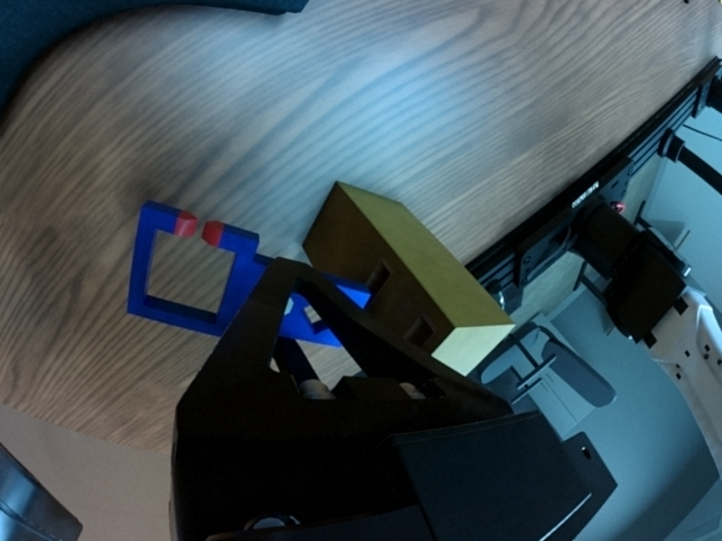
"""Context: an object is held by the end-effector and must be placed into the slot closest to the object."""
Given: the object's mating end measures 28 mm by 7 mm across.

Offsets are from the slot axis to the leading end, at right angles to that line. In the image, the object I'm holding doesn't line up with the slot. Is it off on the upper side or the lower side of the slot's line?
lower
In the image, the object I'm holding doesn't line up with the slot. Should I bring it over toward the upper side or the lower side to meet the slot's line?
upper
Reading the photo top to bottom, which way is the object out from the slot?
Toward the bottom
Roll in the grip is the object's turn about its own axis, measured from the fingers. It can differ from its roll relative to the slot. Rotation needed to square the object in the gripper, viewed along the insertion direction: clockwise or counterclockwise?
Clockwise
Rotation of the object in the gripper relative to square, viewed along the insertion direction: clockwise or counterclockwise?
Counterclockwise
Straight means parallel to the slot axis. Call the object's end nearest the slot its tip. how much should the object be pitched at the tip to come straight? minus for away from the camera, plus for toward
-12°
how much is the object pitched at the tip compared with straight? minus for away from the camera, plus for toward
+12°
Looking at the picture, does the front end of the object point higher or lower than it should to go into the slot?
lower
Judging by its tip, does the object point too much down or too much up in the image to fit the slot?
down
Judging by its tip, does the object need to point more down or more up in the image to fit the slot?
up
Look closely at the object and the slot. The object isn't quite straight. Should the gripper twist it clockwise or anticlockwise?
clockwise
